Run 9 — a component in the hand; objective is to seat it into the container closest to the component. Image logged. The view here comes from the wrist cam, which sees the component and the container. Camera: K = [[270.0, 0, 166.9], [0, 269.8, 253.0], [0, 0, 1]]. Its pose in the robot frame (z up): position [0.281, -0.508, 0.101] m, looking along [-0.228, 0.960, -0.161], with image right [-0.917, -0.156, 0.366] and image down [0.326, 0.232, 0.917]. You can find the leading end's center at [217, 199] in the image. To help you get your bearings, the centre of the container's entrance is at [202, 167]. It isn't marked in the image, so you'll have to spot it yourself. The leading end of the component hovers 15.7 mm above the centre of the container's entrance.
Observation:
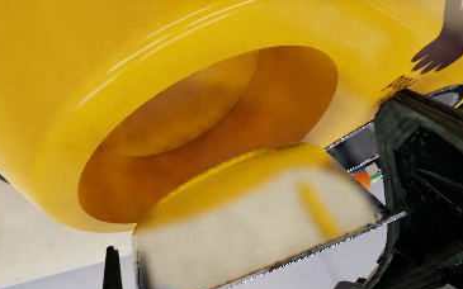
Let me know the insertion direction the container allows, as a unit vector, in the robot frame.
[0.00, 0.00, -1.00]
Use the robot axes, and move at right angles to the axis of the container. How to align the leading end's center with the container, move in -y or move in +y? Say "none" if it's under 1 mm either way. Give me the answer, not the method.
-y
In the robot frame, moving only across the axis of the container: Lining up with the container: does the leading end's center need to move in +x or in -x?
+x
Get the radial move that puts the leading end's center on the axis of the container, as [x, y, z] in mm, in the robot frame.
[5.3, -9.5, 0.0]
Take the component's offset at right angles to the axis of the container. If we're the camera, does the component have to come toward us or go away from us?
toward us
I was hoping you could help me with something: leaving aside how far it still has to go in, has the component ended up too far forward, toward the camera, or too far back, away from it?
back
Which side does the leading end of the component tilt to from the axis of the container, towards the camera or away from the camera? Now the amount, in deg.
0°
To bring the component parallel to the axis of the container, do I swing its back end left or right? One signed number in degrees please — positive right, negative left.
0
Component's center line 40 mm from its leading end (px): [249, 268]
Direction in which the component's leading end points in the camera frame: [-0.37, -0.91, 0.16]
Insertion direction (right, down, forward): [-0.37, -0.92, 0.16]
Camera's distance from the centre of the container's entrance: 14.6 cm
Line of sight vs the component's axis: 75°
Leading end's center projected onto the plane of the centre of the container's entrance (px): [206, 174]
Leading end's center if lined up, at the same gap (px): [215, 194]
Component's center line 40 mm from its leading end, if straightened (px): [248, 268]
